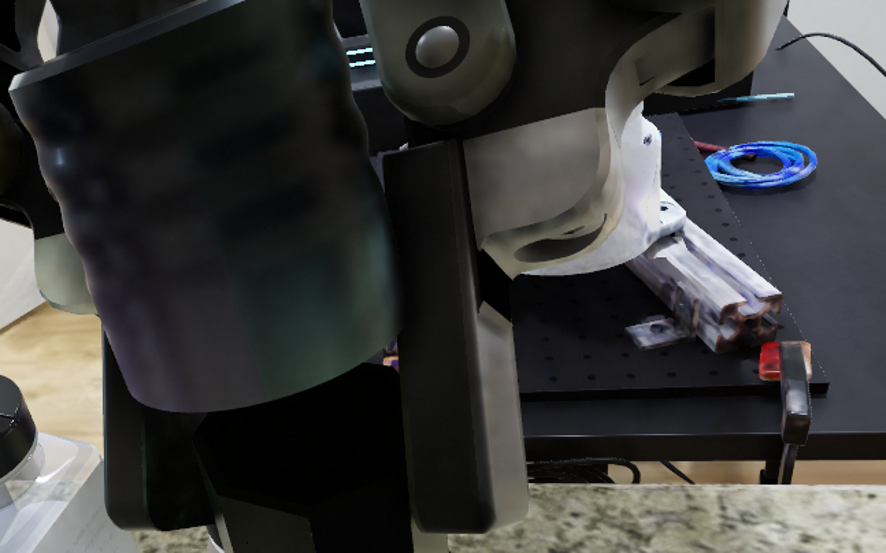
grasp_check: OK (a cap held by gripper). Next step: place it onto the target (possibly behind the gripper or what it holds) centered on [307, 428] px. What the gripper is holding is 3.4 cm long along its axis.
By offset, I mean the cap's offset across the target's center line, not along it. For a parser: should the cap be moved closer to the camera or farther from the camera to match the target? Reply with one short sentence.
It should be moved closer to the camera.

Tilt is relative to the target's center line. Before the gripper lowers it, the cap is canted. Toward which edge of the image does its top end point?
Left

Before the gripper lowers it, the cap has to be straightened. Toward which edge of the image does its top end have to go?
Right

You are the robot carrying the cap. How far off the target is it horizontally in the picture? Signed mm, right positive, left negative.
-2.7 mm

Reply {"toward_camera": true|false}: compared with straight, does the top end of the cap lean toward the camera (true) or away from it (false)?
{"toward_camera": false}

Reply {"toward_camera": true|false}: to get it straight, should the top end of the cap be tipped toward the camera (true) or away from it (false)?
{"toward_camera": true}
